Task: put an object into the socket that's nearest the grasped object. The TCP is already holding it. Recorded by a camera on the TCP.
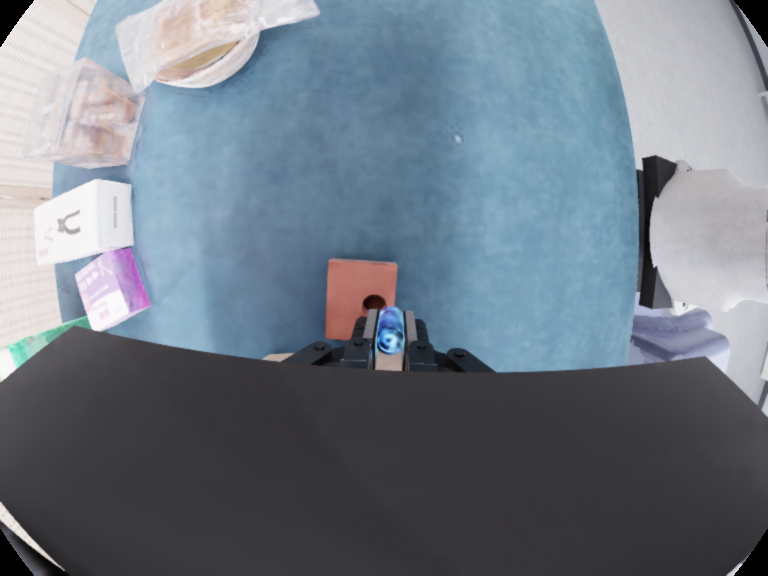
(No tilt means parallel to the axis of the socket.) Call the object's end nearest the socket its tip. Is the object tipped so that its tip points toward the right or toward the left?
Its tip points toward the right.
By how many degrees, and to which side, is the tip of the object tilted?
4° to the right
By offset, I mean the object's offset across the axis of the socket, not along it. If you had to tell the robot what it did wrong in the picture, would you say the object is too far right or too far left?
I'd say it's too far right.
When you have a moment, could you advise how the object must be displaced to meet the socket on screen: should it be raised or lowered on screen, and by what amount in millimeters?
Raised, 2 mm
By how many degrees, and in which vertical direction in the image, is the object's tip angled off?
5° up
